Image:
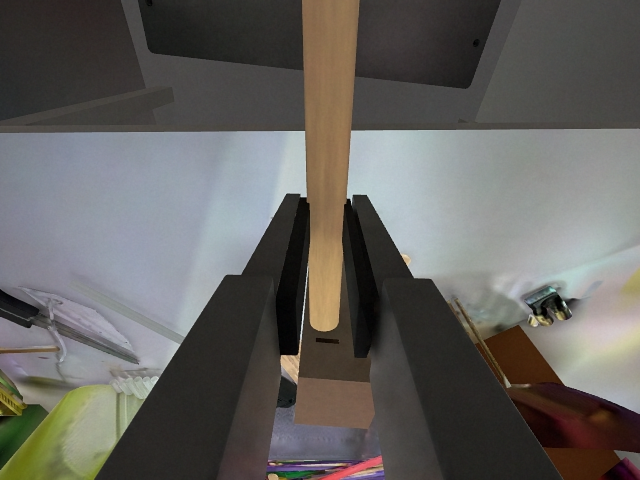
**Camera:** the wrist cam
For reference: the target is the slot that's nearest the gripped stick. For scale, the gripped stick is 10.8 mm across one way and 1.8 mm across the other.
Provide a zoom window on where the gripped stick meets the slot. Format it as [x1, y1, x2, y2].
[210, 230, 440, 460]
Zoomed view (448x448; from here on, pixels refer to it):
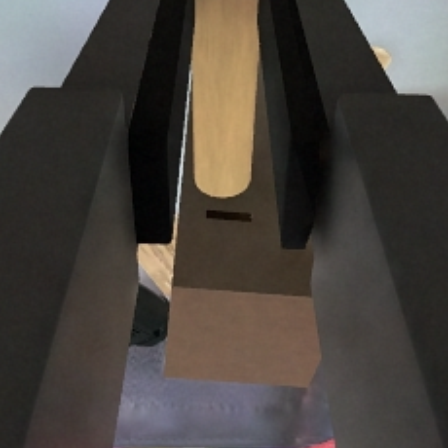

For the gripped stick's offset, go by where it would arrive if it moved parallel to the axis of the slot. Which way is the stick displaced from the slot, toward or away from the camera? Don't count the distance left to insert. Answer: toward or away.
toward

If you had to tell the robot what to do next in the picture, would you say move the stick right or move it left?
I'd say move it right.

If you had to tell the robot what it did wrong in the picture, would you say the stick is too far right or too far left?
I'd say it's too far left.

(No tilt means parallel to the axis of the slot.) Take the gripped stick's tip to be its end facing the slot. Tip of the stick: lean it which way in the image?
Left

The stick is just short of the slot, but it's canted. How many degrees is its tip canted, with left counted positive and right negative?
-5°
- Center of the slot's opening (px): (229, 215)
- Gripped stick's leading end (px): (221, 194)
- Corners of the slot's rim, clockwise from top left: (206, 209), (251, 213), (252, 222), (205, 218)
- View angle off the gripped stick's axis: 38 degrees
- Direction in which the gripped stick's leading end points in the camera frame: [-0.01, 0.83, 0.56]
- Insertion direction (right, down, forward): [-0.09, 0.82, 0.56]
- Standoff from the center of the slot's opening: 26.1 mm
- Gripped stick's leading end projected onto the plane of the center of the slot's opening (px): (210, 268)
